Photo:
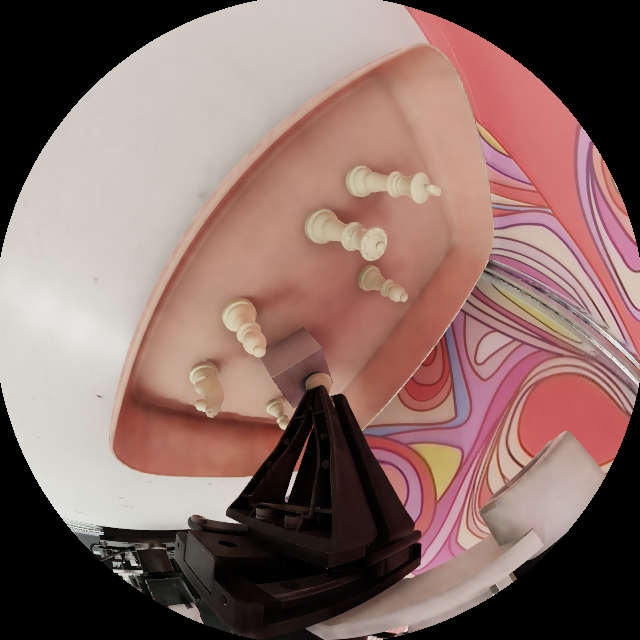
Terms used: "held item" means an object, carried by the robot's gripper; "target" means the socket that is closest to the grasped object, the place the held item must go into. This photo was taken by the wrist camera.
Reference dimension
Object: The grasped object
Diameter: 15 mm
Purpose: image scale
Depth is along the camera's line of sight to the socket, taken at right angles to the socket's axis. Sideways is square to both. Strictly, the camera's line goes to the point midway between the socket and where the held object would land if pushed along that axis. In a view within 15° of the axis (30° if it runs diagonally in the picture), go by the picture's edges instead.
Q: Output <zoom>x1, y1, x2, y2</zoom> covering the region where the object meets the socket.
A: <zoom>260, 330, 360, 430</zoom>
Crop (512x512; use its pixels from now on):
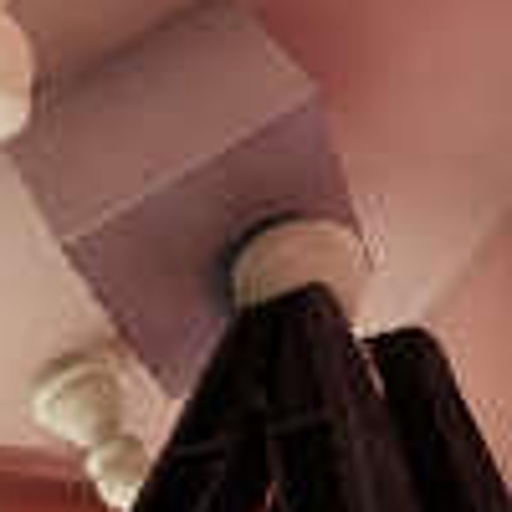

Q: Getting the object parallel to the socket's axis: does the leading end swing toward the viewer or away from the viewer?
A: toward

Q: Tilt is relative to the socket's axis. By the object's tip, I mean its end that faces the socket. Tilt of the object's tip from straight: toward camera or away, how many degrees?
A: Away, 13°
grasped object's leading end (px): (298, 267)
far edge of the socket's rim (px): (288, 295)
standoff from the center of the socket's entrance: 5.4 mm

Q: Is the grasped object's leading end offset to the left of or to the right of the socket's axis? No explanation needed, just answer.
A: right

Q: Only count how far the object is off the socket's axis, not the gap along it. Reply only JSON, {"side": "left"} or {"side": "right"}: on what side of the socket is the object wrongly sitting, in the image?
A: {"side": "right"}

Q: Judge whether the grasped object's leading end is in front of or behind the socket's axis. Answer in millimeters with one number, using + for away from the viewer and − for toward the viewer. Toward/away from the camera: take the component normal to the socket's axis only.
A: -3.7

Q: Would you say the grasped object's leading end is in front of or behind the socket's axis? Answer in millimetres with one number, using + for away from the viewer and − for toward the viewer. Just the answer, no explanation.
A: -3.7
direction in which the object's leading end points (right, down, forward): [-0.22, -0.48, 0.85]
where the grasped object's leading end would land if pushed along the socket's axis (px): (274, 237)

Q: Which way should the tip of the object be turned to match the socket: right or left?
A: Left

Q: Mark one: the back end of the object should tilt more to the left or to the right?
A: right
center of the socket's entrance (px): (264, 266)
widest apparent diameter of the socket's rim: 142 px
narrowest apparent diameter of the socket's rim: 78 px
